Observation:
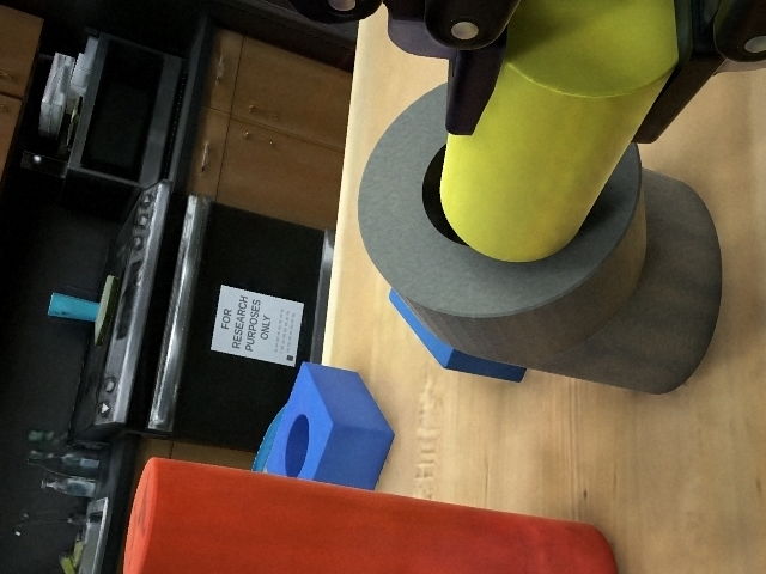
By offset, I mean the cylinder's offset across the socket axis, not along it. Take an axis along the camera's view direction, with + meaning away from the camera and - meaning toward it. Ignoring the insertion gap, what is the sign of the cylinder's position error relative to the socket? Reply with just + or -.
-

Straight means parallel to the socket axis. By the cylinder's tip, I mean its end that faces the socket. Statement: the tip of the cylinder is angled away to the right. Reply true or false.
false

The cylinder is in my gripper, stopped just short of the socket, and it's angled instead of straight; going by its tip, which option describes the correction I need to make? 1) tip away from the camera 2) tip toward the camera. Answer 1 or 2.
2

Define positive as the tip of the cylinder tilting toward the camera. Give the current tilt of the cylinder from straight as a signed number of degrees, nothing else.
-9

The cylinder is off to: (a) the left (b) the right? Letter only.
b
